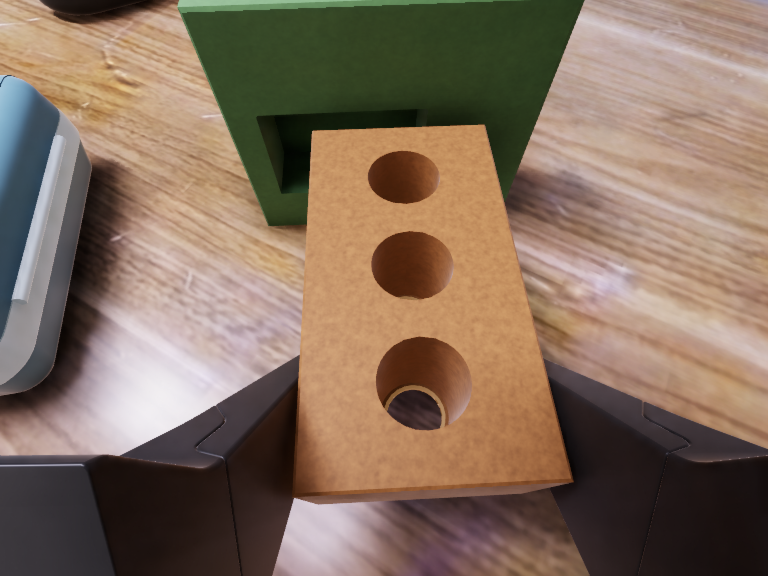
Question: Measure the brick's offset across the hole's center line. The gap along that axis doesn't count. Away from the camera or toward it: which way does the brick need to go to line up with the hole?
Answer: away
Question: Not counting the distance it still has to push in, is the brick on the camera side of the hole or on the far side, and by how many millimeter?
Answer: On the camera side, 3.1 mm.
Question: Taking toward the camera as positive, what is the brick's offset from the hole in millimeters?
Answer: 3.1 mm
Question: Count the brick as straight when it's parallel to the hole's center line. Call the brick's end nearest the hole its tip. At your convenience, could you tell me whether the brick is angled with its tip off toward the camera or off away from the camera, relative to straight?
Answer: Away
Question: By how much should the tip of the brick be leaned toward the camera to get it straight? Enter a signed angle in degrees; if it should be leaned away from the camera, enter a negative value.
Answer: 1.9°
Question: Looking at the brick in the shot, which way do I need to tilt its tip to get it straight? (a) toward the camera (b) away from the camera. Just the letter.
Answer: a
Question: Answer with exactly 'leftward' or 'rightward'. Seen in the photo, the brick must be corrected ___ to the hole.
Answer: leftward
